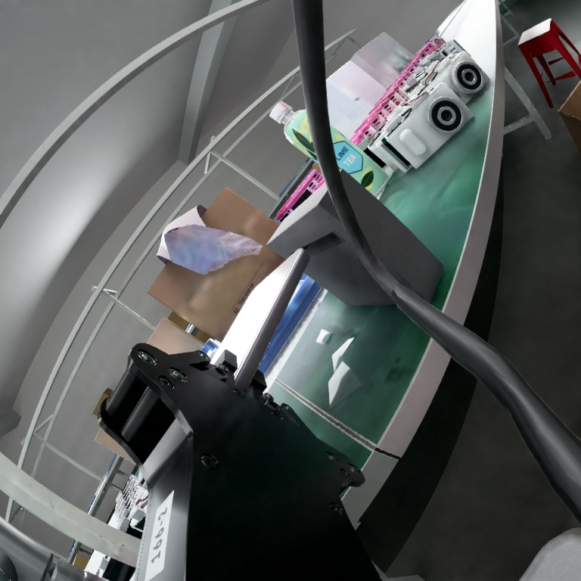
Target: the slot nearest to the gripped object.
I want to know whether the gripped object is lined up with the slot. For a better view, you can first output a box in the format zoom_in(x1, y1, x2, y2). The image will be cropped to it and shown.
zoom_in(180, 170, 390, 380)
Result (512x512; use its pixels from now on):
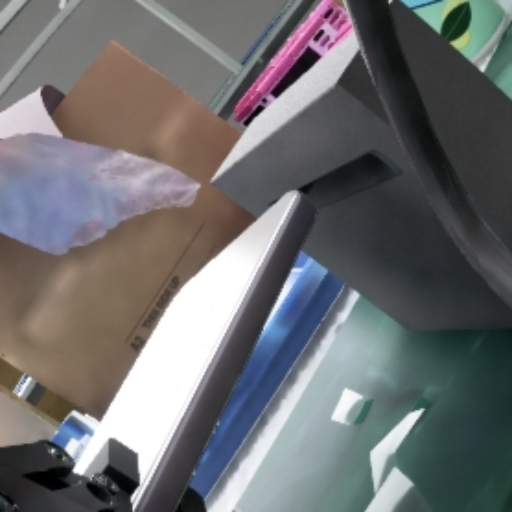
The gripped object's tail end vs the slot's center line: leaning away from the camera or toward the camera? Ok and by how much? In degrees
Toward, 24 degrees
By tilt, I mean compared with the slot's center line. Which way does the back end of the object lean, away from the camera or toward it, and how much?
Toward the camera, 24 degrees.
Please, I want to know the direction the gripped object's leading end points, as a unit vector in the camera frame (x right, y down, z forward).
[0.35, -0.71, 0.61]
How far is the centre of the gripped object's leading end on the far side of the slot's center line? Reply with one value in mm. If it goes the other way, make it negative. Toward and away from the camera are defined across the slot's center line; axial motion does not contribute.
3
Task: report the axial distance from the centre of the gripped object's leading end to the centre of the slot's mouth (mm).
29 mm
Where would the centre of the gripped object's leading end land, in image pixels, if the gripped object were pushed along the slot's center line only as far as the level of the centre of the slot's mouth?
[291, 174]
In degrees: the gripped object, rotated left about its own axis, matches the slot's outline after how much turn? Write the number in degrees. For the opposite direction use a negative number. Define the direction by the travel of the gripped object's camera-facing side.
0
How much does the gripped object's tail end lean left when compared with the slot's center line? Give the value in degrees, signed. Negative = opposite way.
-4
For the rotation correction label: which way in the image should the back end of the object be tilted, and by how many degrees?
Left, 4°
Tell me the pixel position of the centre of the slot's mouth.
[324, 191]
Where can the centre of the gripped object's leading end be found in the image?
[243, 249]
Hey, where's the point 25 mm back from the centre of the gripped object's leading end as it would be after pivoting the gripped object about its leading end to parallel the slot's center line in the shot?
[199, 318]
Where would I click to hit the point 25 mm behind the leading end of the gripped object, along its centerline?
[210, 309]
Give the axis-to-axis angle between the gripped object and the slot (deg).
25 degrees
